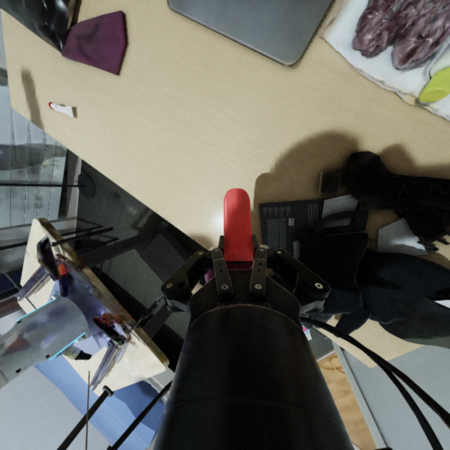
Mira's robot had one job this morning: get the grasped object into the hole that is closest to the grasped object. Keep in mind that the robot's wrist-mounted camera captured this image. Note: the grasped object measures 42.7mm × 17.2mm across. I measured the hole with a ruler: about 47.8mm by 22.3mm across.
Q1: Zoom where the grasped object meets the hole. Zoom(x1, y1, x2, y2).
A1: zoom(140, 170, 270, 300)
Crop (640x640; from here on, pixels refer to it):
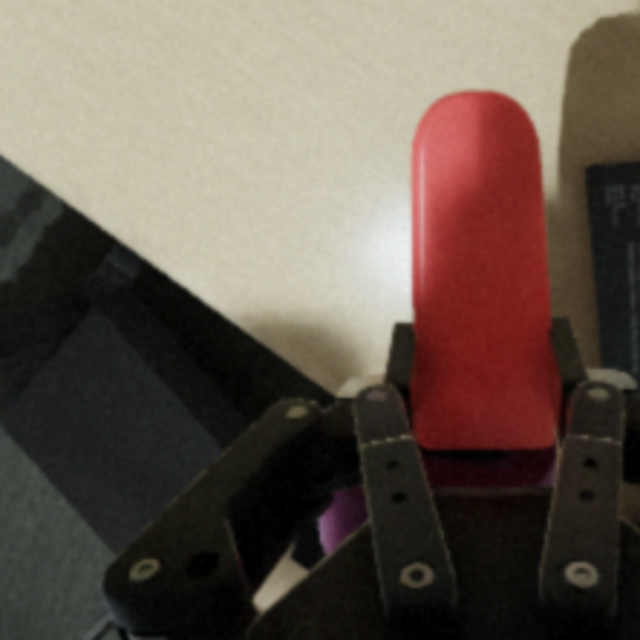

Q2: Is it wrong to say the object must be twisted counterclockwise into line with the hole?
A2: Yes

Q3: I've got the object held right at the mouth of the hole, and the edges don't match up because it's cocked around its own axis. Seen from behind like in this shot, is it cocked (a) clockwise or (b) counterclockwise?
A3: b
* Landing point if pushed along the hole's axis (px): [485, 443]
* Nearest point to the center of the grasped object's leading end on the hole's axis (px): [434, 428]
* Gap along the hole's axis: 3.2 mm
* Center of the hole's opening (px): [434, 437]

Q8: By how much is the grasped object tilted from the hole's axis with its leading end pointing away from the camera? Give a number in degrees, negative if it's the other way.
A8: 4

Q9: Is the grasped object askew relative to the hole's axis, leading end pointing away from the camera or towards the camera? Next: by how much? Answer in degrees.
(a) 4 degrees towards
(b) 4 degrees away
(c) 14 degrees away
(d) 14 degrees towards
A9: b
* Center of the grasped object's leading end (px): [485, 434]
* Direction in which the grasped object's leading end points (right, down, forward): [0.06, 0.94, 0.32]

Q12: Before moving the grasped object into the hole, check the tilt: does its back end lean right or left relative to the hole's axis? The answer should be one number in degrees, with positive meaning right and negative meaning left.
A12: -2

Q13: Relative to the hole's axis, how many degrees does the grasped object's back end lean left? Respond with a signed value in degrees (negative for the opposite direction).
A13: 2

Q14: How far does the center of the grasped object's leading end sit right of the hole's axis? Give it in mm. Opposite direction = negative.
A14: 16.2
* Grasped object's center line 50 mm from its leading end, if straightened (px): [485, 283]
